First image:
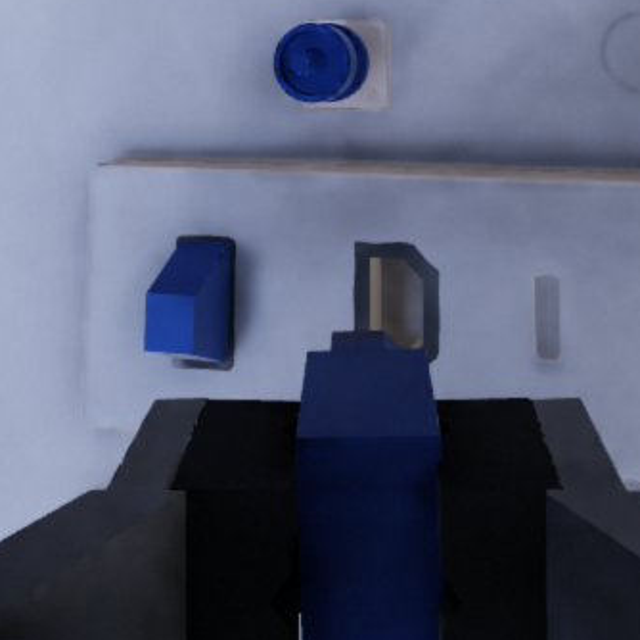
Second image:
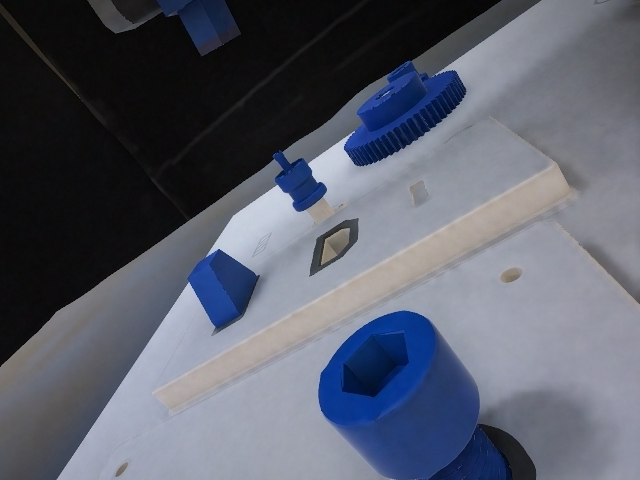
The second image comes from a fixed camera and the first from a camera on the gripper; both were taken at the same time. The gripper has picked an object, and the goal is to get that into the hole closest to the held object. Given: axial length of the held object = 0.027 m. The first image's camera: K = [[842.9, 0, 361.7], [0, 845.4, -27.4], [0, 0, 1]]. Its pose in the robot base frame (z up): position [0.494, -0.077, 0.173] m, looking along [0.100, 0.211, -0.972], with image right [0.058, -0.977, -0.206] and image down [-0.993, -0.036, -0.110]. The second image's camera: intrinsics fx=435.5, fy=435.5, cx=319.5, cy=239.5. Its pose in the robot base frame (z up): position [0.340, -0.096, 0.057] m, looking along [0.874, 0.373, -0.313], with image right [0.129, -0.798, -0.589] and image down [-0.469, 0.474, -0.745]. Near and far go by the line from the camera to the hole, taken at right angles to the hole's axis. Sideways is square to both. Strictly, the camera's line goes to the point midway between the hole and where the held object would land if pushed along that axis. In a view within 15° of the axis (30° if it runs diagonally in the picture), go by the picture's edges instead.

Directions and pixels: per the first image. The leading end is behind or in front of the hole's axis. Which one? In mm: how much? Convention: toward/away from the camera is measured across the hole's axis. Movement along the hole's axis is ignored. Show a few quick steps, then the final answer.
The first image: leading end at (369,403), hole at (395,310)
The second image: leading end at (223,44), hole at (334,242)
Let g be the gap along the axis, d the offset away from the first image's camera, and s the offset to the right in the first image
s ≈ 3.0 mm
In the first image it looks 10.0 mm out along the axis: 0.31 g + 0.95 d - 0.03 s = 10.0
In the second image it looks 56.1 mm out along the axis: 0.94 g - 0.23 d - 0.25 s = 56.1
Solving: g = 58.4 mm, d = -8.4 mm
Final answer: 8.4 mm in front

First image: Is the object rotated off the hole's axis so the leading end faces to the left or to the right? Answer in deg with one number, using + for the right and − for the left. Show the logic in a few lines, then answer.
Leading end at (369,403)
20 mm back along its center line: (368,513)
If it were straight, that would be at (325,488)
The difference has a component of 50.3 px to the right
At about 11.54 px/mm, that's 50.3 / 11.54 = 4.4 mm
Its rear end leans asin(4.4 / 20) = 13° that way, so its leading end points to the left
Final answer: -13
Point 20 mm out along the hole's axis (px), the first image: (374,345)
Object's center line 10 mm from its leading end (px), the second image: (201,3)
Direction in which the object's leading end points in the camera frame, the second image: [0.43, 0.78, 0.46]
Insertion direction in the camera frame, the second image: [0.59, 0.75, 0.31]
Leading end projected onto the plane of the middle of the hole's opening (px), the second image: (355,221)
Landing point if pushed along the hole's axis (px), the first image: (432,279)

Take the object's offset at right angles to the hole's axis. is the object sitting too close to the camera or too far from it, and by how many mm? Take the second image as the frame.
too far from the camera, 3.7 mm

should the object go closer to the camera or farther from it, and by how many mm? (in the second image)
closer to the camera, 3.7 mm
